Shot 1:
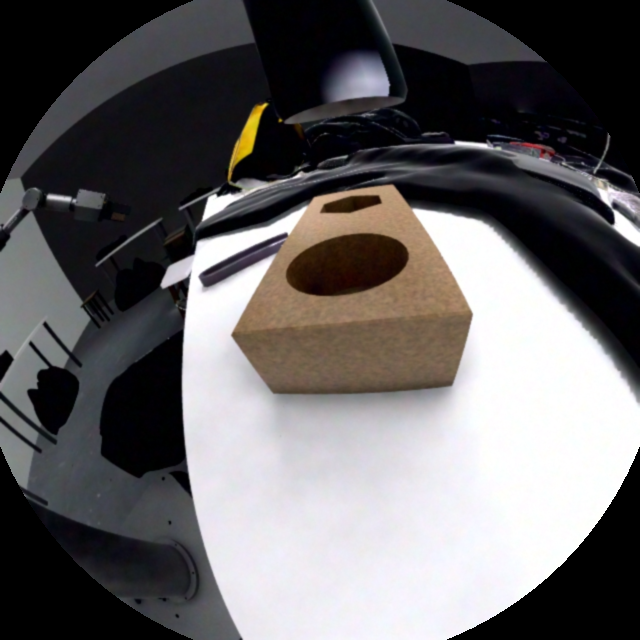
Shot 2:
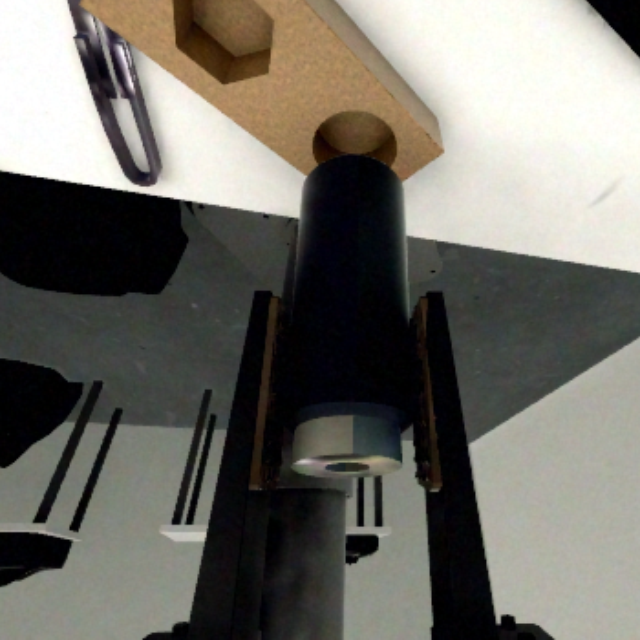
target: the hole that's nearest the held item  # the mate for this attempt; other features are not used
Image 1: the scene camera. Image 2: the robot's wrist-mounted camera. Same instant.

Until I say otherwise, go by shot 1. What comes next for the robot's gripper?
Move the held item 10 mm left and 9 mm towards the camera. Then push it straight in.
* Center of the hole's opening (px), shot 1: [345, 258]
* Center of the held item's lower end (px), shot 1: [344, 109]
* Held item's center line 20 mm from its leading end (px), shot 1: [327, 56]
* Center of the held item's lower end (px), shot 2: [353, 193]
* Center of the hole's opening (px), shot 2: [354, 150]
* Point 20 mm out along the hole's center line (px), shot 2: [354, 175]
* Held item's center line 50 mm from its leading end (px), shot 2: [352, 296]
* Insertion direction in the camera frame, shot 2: [-0.01, -0.79, 0.61]
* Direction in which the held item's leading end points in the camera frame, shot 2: [-0.02, -0.80, 0.60]
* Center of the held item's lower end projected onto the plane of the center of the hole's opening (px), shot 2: [354, 125]
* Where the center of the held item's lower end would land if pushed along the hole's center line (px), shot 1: [372, 242]
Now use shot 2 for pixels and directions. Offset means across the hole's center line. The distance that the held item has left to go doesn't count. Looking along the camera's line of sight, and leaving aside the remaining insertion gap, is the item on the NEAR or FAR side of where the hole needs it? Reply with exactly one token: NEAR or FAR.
NEAR
